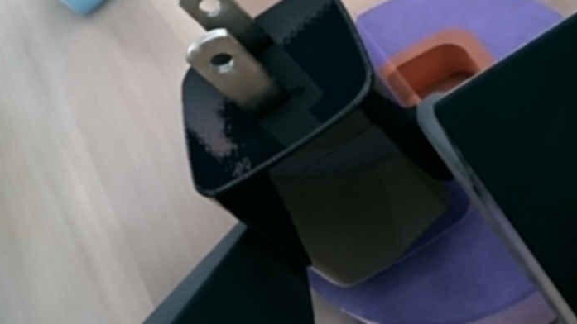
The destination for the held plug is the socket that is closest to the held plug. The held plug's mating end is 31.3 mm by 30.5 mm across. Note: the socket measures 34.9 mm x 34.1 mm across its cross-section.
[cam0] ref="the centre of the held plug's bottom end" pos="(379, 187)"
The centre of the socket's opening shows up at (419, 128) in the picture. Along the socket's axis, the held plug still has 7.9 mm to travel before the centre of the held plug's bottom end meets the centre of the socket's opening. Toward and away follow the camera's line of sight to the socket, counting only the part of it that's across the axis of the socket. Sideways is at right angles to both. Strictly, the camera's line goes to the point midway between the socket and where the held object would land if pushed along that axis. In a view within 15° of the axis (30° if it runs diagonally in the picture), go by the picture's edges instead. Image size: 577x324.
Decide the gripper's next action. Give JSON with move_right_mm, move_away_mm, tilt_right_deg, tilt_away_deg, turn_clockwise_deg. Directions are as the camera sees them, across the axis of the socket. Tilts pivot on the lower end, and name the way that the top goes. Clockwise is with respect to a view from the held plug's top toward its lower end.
{"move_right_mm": 13.7, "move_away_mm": 8.8, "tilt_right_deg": 1, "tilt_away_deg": -6, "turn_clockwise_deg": 1}
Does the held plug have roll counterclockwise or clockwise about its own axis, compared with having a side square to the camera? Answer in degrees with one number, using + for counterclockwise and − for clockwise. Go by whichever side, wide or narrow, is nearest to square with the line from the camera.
-20.2
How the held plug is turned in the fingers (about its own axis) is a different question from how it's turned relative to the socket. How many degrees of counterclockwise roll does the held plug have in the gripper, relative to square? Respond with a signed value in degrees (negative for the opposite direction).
-0.3
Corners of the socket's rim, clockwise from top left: (325, 108), (456, 31), (536, 152), (375, 239)
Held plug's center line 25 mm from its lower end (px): (310, 121)
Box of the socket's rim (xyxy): [325, 31, 536, 239]
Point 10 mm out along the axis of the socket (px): (402, 105)
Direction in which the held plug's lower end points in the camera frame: [0.50, 0.59, 0.63]
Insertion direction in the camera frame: [0.44, 0.56, 0.70]
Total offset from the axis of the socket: 16.3 mm
